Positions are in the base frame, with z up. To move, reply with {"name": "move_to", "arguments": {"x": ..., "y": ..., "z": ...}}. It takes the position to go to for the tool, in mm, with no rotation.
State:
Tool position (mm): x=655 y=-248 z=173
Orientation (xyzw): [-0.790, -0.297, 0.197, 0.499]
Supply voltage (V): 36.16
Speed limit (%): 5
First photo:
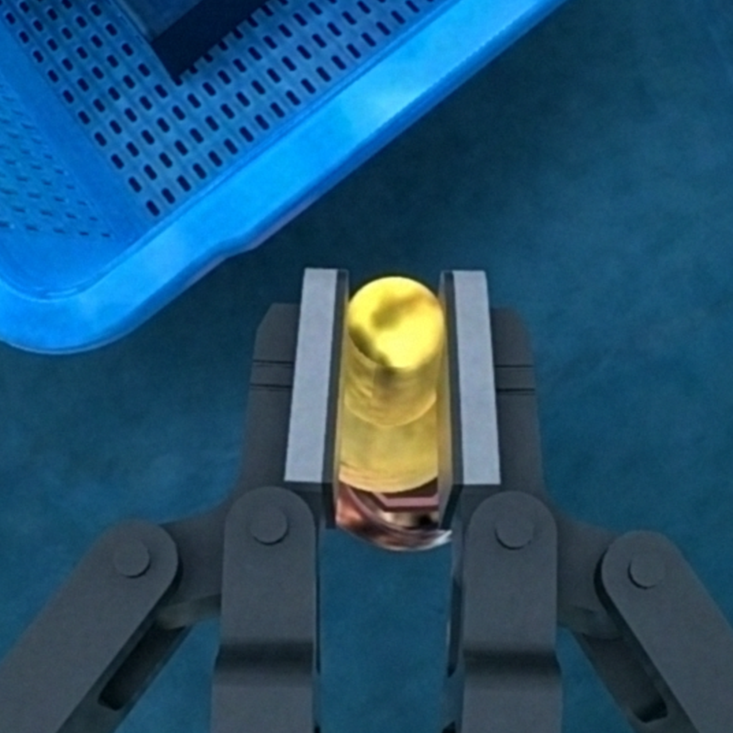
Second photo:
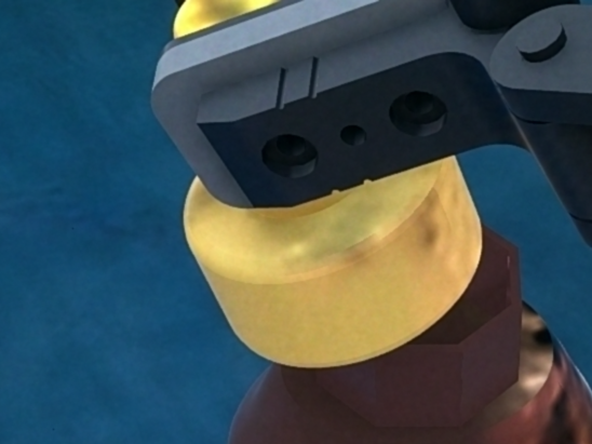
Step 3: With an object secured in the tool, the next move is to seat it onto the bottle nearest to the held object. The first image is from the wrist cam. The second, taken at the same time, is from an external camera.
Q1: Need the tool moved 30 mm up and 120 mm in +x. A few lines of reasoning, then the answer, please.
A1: Now at x=655 y=-248 z=173
Move by x=120 y=0 z=30
x: 655 + 120 = 775
y: -248 + 0 = -248
z: 173 + 30 = 203
=> {"name": "move_to", "arguments": {"x": 775, "y": -248, "z": 203}}
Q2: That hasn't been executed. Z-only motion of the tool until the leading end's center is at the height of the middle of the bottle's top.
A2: {"name": "move_to", "arguments": {"x": 655, "y": -248, "z": 167}}
